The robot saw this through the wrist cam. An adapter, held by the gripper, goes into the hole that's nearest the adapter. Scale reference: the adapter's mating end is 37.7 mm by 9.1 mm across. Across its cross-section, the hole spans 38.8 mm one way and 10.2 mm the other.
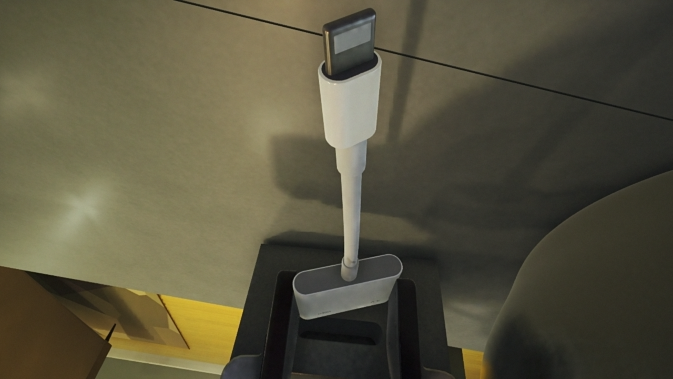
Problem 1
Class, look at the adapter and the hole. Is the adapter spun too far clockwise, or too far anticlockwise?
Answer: anticlockwise

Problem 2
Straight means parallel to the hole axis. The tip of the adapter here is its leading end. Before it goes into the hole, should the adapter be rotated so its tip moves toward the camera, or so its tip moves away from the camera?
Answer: It should be rotated so its tip moves toward the camera.

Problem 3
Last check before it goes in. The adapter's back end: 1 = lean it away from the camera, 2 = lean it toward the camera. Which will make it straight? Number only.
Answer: 1

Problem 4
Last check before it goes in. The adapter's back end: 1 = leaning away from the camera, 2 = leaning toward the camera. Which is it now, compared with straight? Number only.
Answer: 2

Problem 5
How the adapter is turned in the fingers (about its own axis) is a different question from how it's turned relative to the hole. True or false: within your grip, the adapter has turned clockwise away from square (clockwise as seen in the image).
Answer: False

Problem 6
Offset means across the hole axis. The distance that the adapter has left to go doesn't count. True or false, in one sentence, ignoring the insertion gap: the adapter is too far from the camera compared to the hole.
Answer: True, it is too far from the camera.
